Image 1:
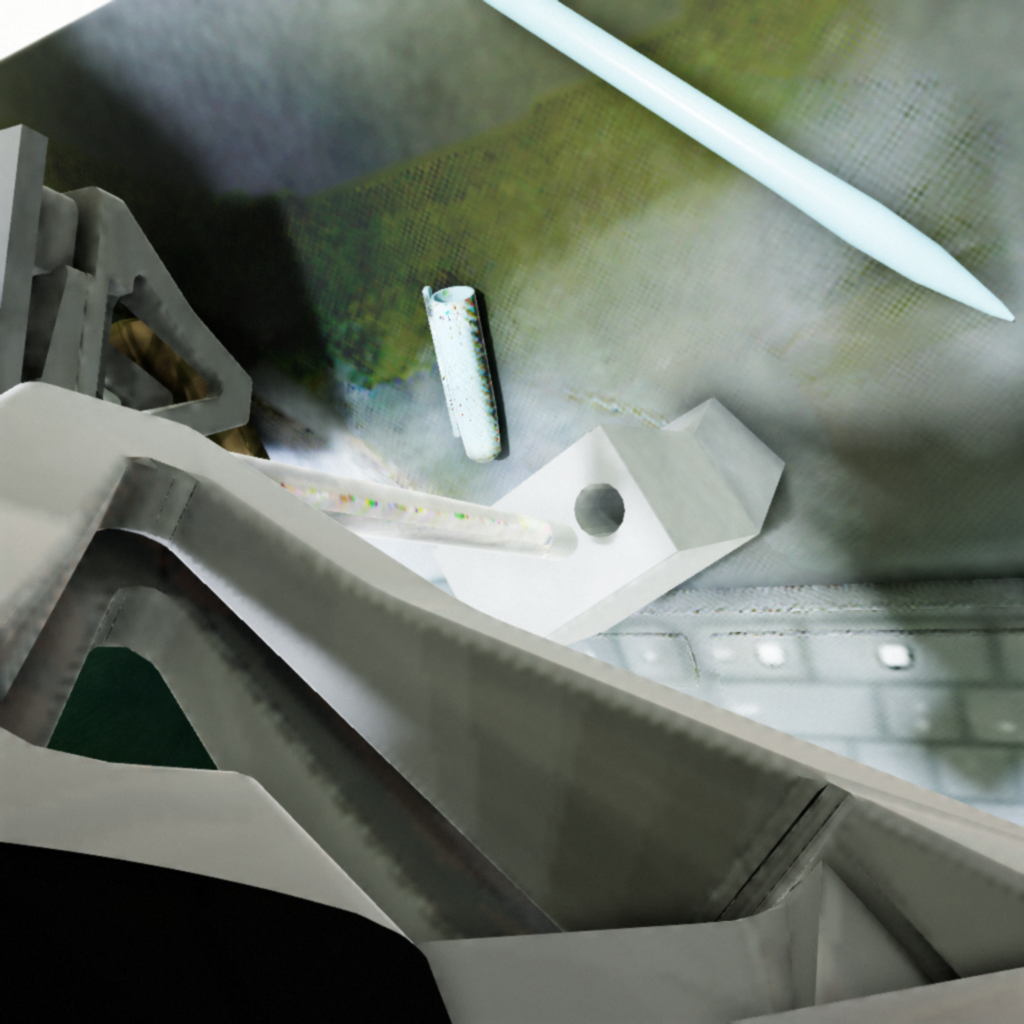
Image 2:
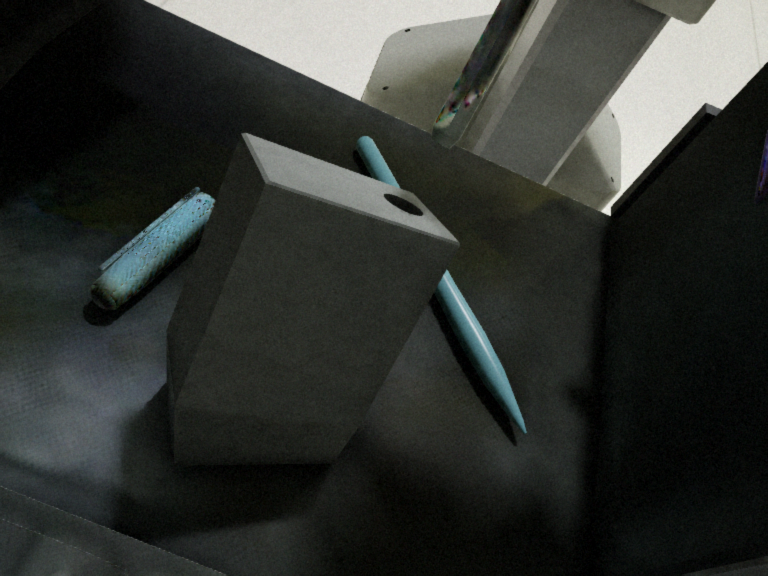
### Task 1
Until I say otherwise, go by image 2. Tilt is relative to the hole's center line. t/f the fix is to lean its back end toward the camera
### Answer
true
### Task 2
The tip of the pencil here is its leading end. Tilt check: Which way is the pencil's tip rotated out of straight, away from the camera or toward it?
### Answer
The tip is rotated 8° toward the camera.
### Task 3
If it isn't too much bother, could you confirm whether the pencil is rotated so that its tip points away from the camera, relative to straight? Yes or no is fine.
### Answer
No
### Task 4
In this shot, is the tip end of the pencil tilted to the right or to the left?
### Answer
It's tilted to the left.
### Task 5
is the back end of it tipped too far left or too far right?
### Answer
right
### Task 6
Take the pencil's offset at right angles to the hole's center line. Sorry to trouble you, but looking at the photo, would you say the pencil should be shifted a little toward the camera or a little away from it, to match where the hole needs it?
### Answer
away
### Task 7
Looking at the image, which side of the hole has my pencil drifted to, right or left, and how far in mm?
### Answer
Right, 1.1 mm
